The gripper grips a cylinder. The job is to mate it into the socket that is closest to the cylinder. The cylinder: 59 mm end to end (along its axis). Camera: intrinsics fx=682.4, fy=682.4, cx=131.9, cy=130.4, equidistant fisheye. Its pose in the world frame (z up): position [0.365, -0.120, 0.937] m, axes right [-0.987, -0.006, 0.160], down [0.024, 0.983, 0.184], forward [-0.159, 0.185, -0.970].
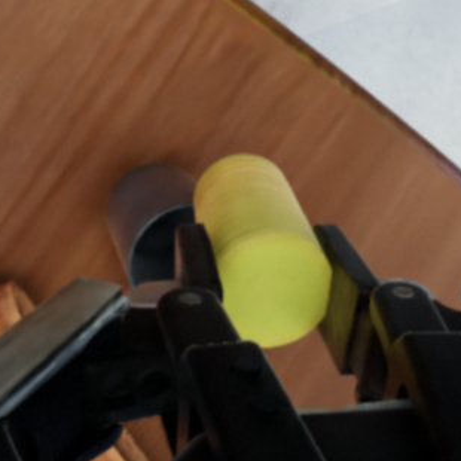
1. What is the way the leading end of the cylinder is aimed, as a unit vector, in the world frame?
[-0.20, -0.08, -0.98]
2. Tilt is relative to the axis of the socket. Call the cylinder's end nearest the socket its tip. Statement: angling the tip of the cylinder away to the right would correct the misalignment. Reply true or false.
false
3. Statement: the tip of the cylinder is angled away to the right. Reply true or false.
true
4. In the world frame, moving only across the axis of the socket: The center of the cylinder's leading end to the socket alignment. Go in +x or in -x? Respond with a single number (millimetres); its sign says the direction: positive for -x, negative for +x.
-9.9
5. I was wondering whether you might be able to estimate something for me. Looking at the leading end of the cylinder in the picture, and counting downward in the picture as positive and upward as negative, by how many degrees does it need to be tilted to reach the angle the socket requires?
+4.6°
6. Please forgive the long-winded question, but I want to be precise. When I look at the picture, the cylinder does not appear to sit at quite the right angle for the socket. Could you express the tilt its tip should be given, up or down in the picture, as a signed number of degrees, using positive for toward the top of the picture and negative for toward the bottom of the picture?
-4.6°
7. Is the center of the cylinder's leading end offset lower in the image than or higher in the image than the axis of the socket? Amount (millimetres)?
28.7 mm higher
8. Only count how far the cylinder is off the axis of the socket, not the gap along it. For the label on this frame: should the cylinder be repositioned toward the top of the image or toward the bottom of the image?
Bottom
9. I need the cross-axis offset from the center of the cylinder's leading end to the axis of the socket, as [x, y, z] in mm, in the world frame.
[9.9, 28.8, 0.0]
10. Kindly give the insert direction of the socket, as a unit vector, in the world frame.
[0.00, 0.00, -1.00]
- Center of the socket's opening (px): [190, 264]
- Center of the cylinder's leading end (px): [241, 199]
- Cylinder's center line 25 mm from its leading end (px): [252, 232]
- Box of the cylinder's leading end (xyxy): [193, 153, 289, 243]
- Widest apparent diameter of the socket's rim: 121 px
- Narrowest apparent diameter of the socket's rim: 107 px
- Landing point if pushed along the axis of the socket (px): [221, 181]
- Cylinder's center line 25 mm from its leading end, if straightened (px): [270, 225]
